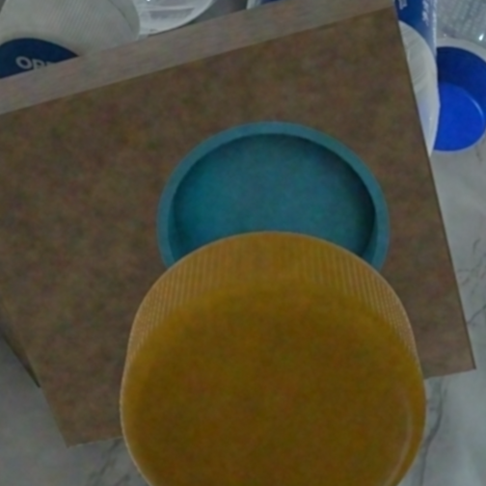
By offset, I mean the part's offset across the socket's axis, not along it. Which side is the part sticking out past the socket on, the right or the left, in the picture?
right
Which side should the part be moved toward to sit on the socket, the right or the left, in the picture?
left
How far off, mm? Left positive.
-1.2 mm
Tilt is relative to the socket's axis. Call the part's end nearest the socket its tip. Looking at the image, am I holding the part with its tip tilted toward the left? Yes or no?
Yes
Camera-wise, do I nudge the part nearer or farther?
farther
